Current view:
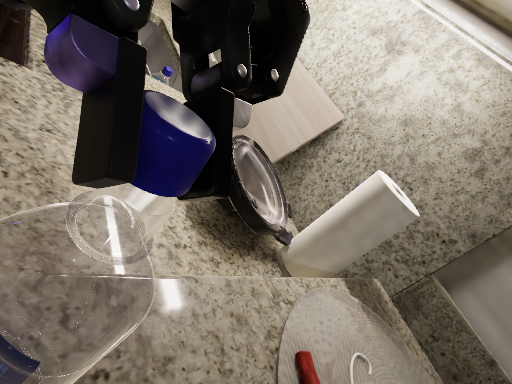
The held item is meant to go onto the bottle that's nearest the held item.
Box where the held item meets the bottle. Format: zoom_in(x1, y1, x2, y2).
zoom_in(60, 90, 220, 250)
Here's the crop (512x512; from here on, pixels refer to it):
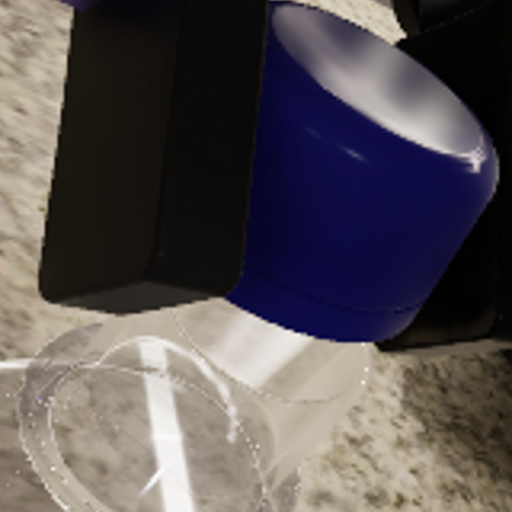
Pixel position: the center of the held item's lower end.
(282, 240)
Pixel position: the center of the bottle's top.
(269, 317)
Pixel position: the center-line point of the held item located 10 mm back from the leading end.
(330, 162)
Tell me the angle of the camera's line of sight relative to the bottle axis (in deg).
53 degrees
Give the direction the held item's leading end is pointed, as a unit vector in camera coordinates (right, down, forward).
[-0.59, 0.72, 0.37]
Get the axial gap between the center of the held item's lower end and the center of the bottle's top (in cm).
0.87 cm
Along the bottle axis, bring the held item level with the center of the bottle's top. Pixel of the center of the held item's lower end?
(237, 296)
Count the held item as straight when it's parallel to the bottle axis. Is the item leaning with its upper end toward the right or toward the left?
Its upper end is leaning toward the left.
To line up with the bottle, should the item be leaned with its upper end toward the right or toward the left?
Its upper end should be leaned toward the right.
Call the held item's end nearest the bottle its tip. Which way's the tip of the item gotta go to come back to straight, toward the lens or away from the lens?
Away
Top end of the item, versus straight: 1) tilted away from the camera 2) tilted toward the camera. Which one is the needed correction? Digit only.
2
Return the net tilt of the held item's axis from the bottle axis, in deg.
8 degrees
